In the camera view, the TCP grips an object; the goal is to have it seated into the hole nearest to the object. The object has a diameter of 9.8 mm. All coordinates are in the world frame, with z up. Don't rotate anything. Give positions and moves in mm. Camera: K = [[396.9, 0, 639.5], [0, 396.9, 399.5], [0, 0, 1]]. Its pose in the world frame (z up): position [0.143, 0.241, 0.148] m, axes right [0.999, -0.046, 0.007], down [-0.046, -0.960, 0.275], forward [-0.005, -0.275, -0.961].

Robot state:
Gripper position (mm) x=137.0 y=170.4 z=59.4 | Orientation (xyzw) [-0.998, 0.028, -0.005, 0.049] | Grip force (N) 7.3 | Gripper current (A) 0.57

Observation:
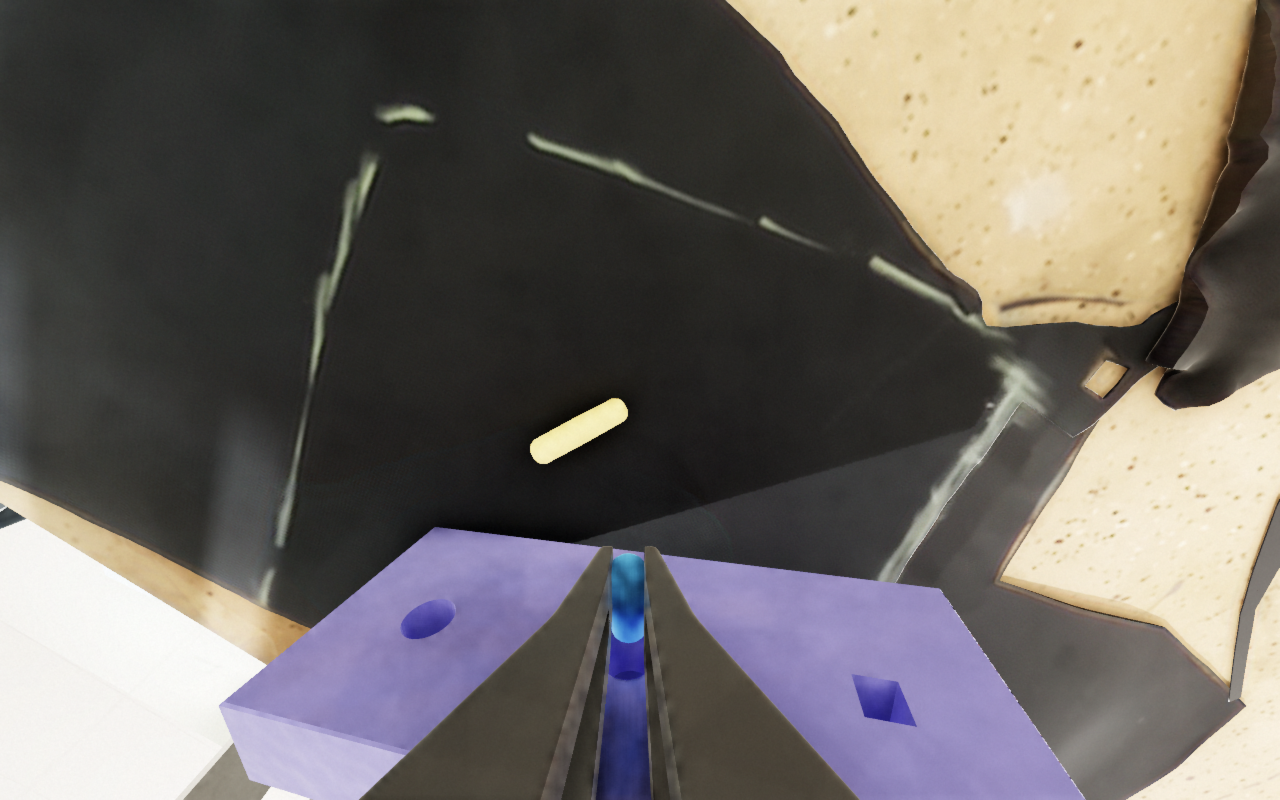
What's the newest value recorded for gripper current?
0.57 A

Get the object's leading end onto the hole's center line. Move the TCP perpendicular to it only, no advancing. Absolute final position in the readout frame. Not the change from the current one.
x=136.6 y=170.4 z=63.4
